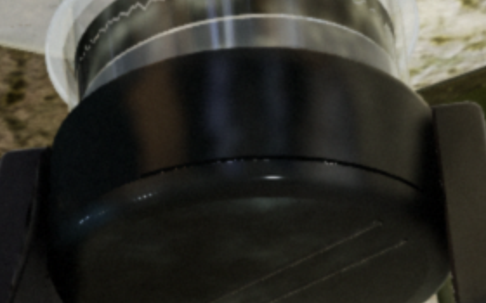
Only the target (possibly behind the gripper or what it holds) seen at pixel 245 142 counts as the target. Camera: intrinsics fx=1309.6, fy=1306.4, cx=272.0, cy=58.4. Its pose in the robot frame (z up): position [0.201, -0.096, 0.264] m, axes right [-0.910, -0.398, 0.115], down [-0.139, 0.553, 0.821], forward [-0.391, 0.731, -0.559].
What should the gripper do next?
Swing the gripped workpiece's back end 3.5° right, pivoting on its leading end. Then slide it straight on.

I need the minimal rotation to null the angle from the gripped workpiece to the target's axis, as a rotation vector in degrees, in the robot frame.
[2, -3, 0]

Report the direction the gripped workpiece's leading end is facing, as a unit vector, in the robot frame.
[-0.05, -0.03, -1.00]

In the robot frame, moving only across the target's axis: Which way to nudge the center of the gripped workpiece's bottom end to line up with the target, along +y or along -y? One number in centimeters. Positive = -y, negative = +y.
0.02

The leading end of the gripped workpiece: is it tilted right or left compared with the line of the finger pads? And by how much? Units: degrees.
0.9° left

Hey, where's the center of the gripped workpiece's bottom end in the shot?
(247, 154)

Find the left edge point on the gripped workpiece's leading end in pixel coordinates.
(54, 167)

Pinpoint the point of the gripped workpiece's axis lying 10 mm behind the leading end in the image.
(250, 216)

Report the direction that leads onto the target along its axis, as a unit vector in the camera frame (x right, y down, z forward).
[-0.12, -0.82, 0.56]

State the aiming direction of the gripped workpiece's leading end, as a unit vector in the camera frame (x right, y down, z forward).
[-0.06, -0.83, 0.56]

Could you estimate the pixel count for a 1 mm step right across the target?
7.0

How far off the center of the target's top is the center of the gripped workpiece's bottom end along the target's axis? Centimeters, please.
0.18 cm

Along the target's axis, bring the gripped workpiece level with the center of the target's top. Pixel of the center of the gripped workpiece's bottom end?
(245, 143)

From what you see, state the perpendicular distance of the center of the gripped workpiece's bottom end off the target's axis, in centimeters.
0.02
